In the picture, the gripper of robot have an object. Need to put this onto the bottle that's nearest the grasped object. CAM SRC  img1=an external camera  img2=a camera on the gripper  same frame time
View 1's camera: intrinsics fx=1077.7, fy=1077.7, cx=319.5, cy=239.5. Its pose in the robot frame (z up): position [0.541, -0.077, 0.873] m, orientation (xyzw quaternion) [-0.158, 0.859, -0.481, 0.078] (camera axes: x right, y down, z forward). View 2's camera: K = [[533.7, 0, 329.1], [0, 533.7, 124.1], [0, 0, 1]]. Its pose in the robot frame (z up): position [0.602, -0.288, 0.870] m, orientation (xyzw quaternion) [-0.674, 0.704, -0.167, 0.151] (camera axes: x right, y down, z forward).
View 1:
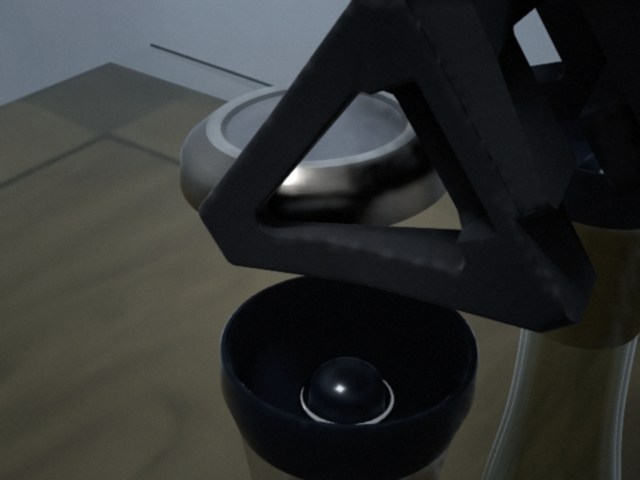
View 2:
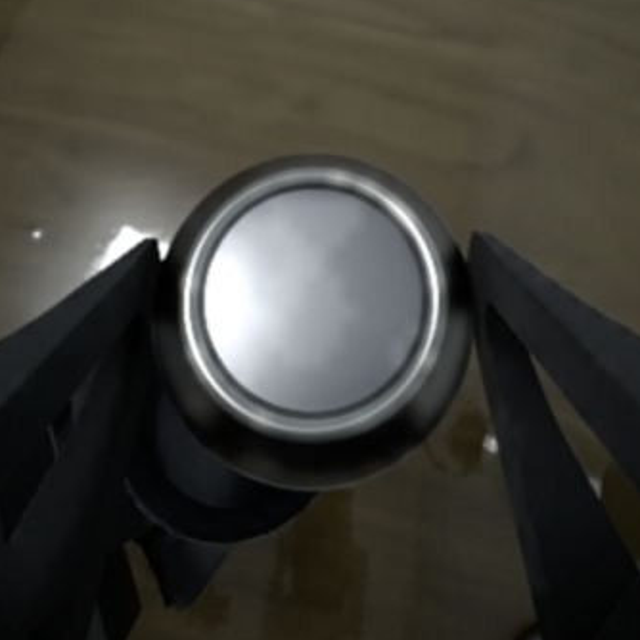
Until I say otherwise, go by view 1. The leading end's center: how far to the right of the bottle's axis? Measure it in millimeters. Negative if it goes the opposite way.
-8.6
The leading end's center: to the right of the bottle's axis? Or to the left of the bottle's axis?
Left
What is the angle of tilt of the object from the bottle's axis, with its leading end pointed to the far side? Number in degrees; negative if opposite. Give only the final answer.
-2
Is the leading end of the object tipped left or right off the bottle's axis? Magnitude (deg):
Right, 4°
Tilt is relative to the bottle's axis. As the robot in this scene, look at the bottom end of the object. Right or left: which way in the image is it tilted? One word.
right
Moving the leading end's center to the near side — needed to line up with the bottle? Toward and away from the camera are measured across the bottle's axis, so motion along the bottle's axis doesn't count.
Yes
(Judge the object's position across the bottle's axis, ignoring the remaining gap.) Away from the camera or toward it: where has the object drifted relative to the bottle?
Away from it
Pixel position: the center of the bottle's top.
[349, 341]
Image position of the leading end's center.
[317, 171]
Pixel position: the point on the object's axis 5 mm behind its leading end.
[315, 152]
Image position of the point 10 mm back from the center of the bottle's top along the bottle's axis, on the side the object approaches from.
[350, 305]
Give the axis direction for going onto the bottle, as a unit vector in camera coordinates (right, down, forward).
[-0.02, 0.85, 0.52]
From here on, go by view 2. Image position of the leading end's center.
[314, 303]
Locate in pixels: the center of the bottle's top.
[231, 393]
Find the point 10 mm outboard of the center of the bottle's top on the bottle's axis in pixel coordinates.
[224, 394]
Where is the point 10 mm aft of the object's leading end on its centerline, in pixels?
[313, 291]
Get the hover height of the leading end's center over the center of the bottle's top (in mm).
30.4 mm
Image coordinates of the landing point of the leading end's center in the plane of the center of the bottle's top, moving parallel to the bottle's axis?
[315, 319]
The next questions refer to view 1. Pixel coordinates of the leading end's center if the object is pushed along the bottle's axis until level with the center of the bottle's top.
[315, 279]
